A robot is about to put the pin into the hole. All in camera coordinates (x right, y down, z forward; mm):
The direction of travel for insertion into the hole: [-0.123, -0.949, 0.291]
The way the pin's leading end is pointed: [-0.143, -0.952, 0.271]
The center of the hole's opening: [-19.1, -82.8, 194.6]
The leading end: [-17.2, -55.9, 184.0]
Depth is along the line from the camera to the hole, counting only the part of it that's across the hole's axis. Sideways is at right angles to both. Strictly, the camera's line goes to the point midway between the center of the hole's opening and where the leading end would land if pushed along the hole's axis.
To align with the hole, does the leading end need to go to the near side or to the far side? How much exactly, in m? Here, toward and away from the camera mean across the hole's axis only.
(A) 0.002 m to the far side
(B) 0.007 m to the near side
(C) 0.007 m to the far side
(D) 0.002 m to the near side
A

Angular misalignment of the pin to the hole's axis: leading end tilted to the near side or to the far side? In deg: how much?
near side, 1.1 degrees

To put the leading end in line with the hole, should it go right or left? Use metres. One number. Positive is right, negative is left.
0.002

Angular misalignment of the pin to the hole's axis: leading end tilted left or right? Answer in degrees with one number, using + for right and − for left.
-1.2
